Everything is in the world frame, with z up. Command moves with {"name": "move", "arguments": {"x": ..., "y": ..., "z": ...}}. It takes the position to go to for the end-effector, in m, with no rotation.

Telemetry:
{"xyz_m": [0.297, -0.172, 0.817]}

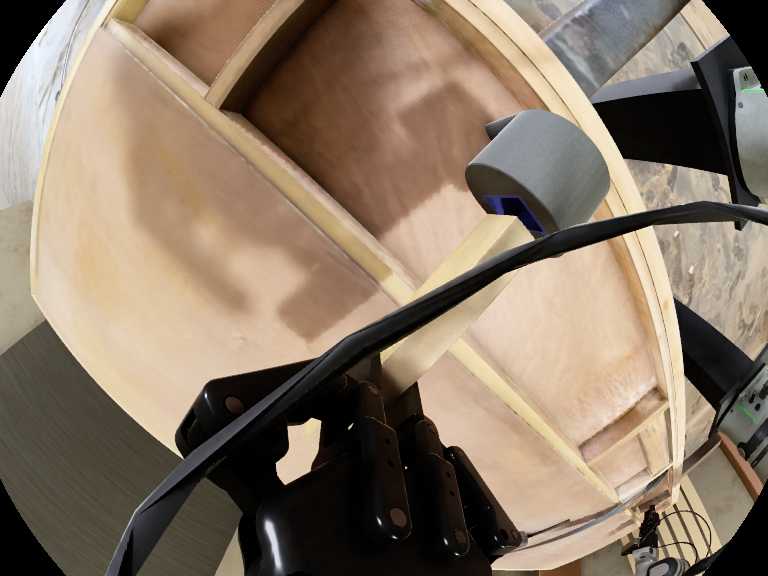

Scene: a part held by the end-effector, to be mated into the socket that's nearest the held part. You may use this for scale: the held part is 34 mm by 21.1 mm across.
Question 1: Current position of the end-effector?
[0.297, -0.172, 0.817]
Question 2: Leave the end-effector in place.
{"name": "move", "arguments": {"x": 0.297, "y": -0.172, "z": 0.817}}
